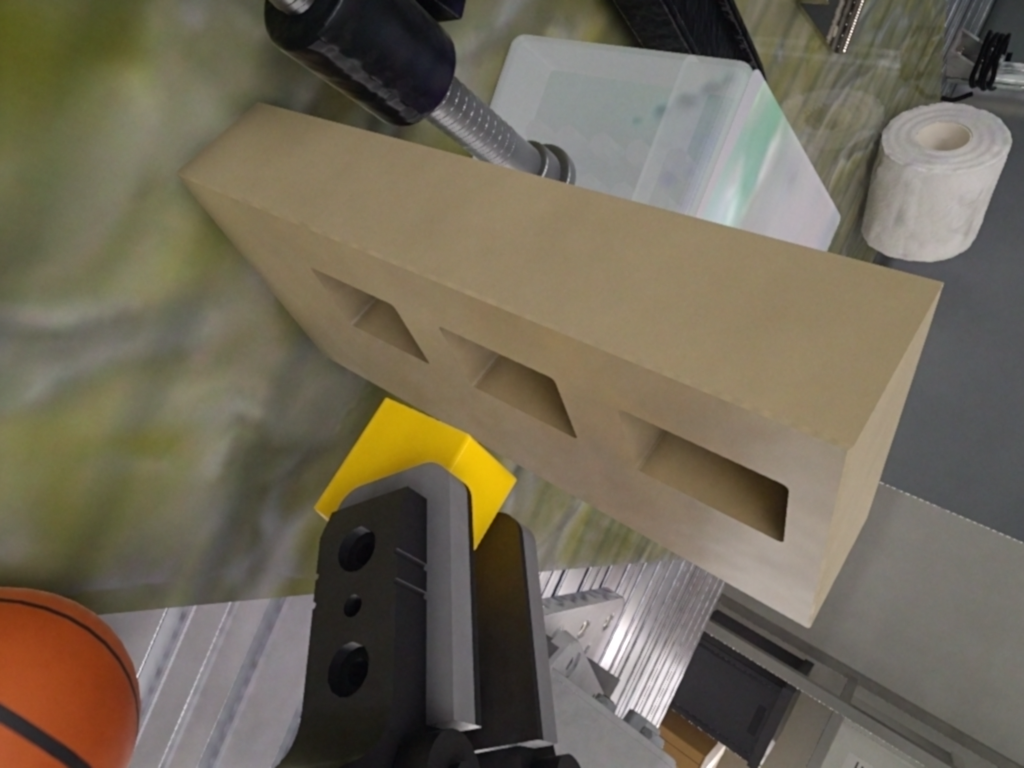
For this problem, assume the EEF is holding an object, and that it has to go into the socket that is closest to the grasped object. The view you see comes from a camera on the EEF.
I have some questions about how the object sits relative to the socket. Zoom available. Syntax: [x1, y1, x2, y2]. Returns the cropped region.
[360, 250, 650, 540]
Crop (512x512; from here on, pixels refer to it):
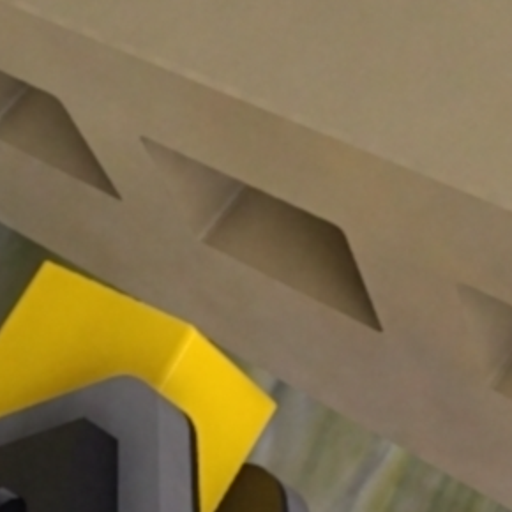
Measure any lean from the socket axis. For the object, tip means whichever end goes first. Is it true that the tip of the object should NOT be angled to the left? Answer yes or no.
yes
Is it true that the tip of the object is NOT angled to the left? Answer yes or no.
no
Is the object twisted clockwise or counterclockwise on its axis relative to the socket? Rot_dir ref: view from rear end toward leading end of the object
Counterclockwise
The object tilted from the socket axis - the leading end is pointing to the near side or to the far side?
Near side
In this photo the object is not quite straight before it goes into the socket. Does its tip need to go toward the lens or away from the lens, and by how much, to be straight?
Away from the lens, 4°
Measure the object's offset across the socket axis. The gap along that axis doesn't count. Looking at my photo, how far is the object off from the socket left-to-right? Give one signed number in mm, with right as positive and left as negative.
-2.0 mm
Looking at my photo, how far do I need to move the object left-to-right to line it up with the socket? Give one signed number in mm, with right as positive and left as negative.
+2.0 mm
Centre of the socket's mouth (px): [261, 234]
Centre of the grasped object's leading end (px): [159, 331]
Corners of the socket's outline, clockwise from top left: [136, 132], [342, 227], [385, 335], [197, 239]
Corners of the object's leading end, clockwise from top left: [42, 258], [198, 328], [281, 405], [129, 333]
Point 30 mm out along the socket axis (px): [87, 451]
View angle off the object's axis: 82 deg
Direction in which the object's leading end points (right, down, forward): [0.52, -0.81, 0.26]
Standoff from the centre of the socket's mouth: 15.7 mm
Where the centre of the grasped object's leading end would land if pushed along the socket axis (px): [248, 221]
